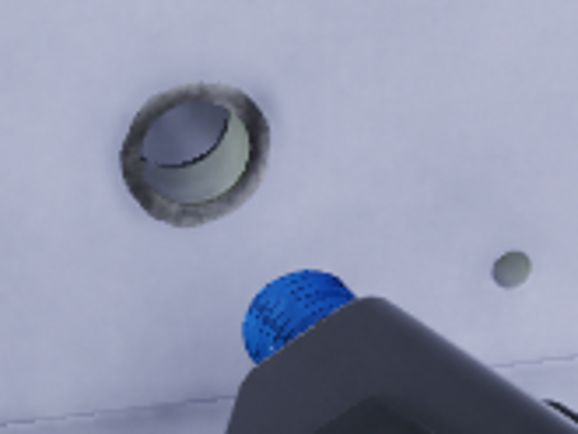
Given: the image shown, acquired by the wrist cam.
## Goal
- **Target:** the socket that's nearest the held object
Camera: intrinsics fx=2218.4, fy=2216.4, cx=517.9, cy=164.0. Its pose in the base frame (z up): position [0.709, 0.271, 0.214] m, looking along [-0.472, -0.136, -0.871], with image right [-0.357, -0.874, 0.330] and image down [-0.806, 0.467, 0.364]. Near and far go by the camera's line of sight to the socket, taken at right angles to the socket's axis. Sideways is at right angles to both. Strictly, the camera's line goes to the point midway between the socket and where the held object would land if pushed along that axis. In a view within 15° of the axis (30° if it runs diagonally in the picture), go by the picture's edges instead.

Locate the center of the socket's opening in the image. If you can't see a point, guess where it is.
x=196, y=154

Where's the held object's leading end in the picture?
x=297, y=321

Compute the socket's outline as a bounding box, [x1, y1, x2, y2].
[139, 101, 251, 206]

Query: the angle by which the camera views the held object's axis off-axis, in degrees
29

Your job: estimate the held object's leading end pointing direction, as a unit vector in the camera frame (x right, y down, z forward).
[-0.40, -0.30, 0.87]

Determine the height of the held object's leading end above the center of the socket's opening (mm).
36.5

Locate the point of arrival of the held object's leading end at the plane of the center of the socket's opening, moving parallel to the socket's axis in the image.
x=191, y=134

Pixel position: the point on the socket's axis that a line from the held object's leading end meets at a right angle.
x=303, y=344

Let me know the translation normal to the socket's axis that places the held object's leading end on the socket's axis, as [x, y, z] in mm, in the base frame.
[-1.8, 0.4, 0.0]

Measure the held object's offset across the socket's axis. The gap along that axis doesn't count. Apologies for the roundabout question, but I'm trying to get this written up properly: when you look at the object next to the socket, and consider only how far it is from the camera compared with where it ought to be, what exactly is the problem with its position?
It's too close to the camera

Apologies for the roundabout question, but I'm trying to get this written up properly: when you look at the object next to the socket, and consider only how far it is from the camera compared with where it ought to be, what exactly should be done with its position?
Move it farther from the camera

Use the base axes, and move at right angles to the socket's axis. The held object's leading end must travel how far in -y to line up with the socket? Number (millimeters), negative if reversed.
-0.4

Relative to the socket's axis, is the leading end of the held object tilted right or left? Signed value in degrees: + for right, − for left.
-5

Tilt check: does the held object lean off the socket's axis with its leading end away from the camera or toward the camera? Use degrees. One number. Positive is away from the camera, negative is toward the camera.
1

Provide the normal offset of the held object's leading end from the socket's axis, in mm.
1.8

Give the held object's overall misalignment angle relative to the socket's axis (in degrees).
5
